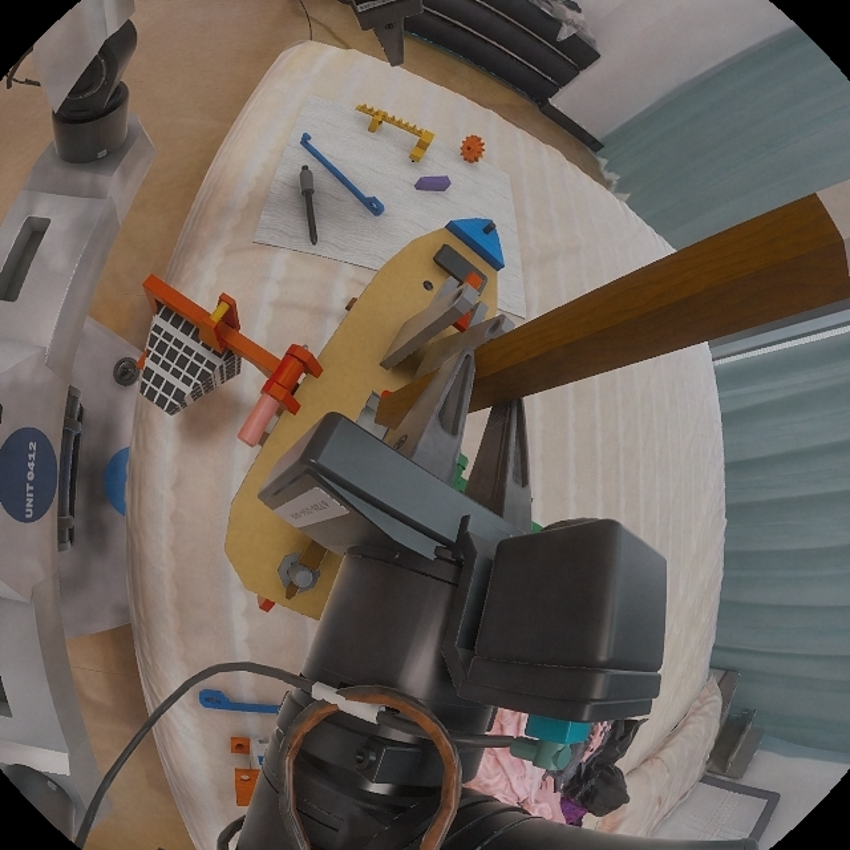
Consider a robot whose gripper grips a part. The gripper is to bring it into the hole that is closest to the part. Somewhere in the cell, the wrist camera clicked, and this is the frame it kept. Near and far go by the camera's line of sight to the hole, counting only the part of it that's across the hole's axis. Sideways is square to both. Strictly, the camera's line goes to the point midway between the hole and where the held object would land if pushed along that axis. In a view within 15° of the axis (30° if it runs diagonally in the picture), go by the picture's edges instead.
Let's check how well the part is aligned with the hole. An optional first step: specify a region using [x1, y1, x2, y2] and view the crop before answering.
[310, 360, 450, 500]
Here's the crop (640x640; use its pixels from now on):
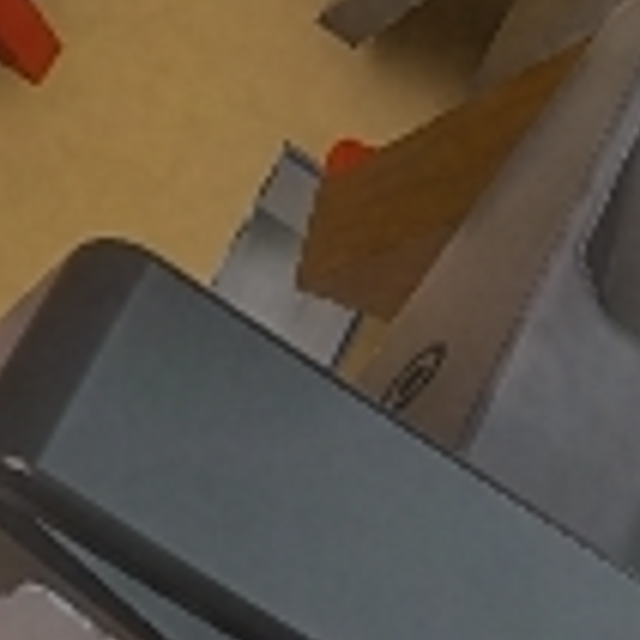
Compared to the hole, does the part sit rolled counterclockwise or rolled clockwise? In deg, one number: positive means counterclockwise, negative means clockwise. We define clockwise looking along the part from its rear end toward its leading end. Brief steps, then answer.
Across its leading end, its midline runs from (357,314) to (391,169)
Matched to the hole, that would run from (341,305) to (406,178)
So it's rolled about 14° counterclockwise
Answer: 14
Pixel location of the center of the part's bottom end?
(374,240)
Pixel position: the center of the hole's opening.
(306,268)
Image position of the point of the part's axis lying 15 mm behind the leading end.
(422,219)
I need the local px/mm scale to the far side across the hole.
5.9
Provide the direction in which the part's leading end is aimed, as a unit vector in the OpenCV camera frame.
[-0.50, 0.16, 0.85]
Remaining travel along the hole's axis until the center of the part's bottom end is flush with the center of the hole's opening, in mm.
26.6 mm
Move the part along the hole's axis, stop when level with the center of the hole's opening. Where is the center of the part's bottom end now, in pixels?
(304,272)
